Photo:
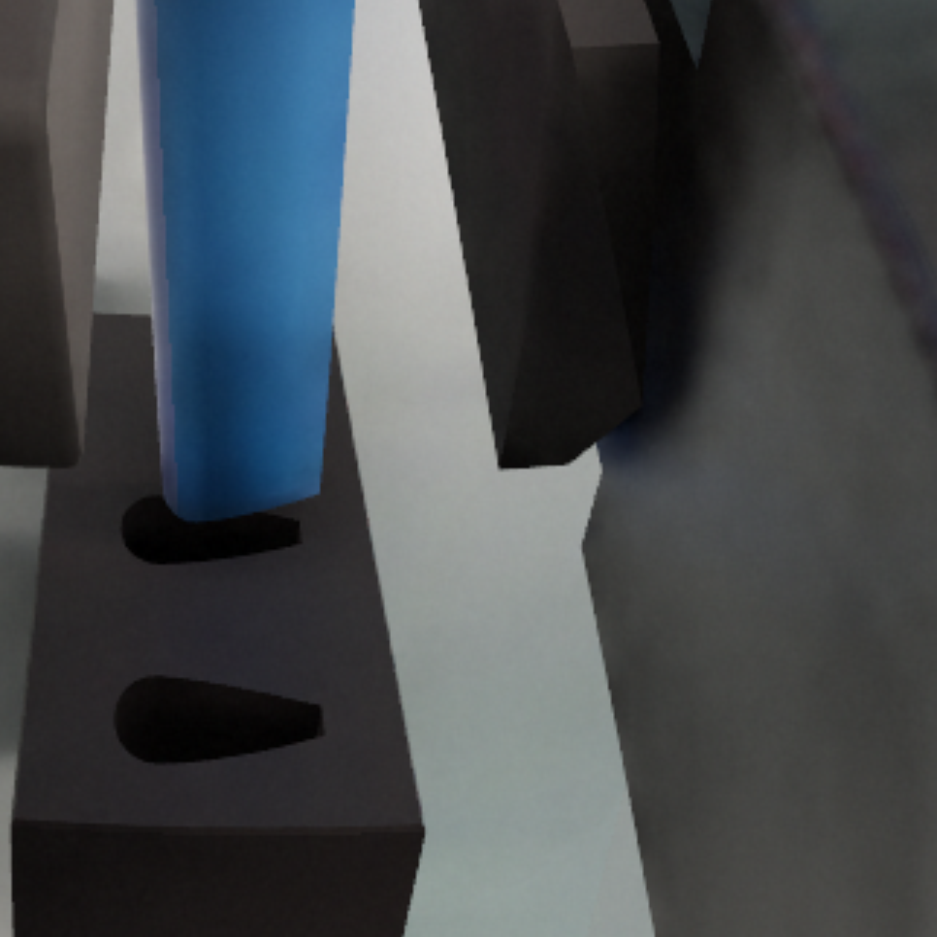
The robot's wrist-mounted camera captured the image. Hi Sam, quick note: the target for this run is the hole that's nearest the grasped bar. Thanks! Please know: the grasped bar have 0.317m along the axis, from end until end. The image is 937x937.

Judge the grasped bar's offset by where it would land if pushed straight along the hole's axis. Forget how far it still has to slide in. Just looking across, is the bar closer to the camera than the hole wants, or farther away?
farther away
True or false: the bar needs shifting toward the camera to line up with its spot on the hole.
True
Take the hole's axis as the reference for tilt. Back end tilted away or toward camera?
toward
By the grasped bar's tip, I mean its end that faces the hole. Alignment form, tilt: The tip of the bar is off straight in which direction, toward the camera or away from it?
The tip is off straight by 22.1° away from the camera.
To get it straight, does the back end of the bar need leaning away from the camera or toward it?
Away from the camera
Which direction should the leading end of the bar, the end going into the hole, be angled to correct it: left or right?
left
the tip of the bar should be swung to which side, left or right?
left
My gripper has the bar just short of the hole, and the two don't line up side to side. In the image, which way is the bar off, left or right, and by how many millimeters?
Right, 2.2 mm
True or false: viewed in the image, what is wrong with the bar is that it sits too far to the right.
True
